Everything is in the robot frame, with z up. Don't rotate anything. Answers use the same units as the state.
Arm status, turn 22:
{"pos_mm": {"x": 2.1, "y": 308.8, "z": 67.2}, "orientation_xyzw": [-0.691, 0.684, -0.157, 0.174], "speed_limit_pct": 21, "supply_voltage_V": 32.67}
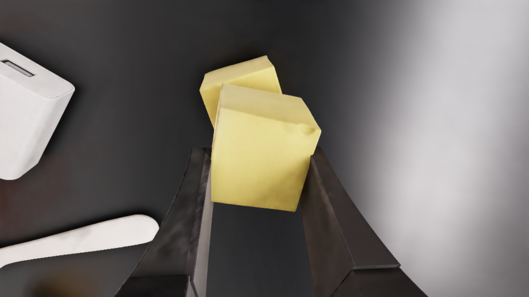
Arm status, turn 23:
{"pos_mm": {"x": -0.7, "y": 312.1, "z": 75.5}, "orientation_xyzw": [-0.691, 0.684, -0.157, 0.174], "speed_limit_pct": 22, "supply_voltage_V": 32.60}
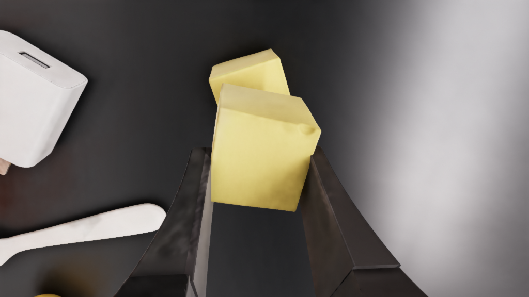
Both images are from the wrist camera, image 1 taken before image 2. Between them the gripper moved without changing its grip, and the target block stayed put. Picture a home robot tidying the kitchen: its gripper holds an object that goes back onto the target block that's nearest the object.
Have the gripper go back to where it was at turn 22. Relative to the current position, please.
{"x": 2.8, "y": -3.3, "z": -8.3}
